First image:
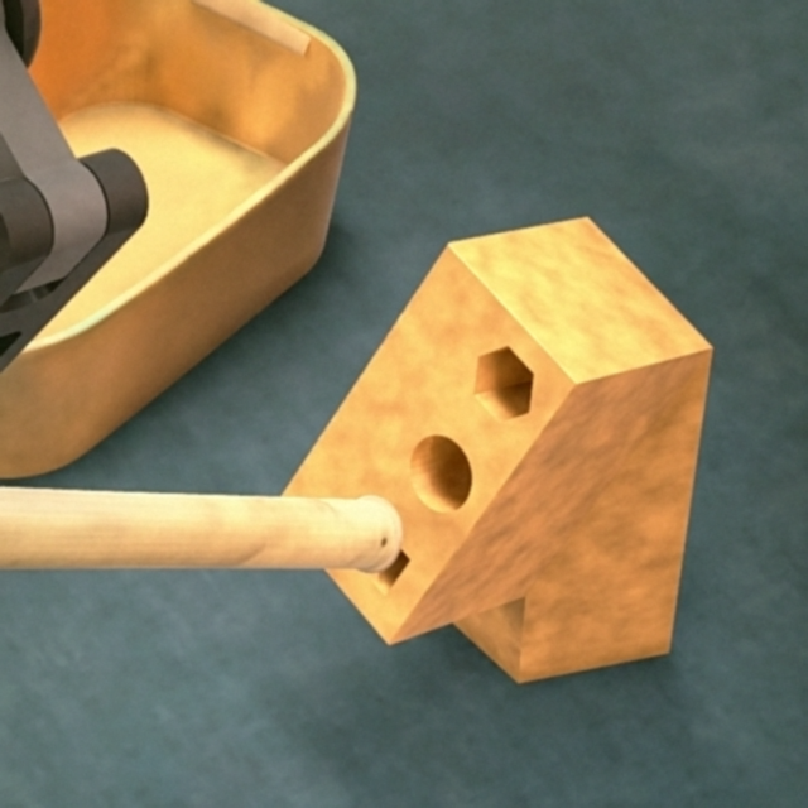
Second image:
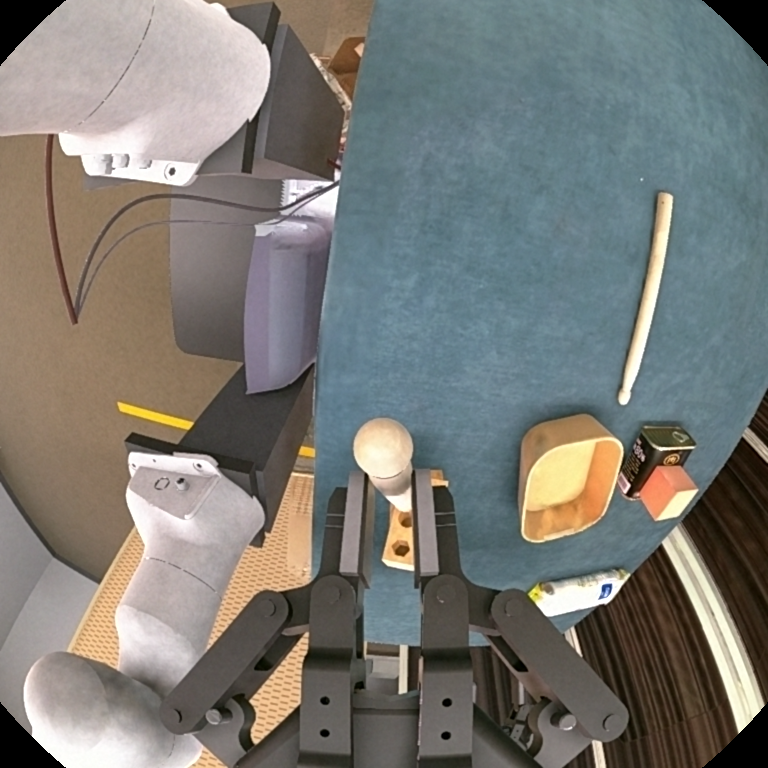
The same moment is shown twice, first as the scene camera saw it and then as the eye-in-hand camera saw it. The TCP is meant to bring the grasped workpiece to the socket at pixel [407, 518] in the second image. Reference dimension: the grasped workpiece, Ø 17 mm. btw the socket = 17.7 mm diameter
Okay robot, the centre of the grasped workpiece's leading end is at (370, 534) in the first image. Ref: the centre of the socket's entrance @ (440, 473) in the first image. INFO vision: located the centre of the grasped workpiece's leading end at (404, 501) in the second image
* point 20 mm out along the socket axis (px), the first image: (384, 490)
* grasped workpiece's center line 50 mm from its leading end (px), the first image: (233, 532)
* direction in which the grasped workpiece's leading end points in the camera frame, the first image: [0.55, 0.05, 0.83]
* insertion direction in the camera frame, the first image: [0.62, -0.16, 0.77]
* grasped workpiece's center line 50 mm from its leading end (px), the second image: (402, 497)
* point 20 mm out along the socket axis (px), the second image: (406, 513)
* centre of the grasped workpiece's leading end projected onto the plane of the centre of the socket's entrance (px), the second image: (405, 508)
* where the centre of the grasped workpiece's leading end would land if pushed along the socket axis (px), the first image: (431, 516)
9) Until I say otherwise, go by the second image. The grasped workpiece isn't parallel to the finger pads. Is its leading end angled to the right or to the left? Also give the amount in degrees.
right, 1°
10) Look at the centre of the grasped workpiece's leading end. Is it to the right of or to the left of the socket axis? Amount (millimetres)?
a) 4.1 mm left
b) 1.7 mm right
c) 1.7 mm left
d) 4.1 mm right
c
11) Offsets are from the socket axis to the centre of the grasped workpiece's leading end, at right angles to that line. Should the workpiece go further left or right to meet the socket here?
right
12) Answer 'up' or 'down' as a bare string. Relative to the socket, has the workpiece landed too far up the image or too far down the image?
up
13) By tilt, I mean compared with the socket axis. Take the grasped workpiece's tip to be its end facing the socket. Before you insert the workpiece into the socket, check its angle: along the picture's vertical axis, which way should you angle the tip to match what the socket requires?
Down
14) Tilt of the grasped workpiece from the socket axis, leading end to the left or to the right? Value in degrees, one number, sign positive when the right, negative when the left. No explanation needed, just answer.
-1
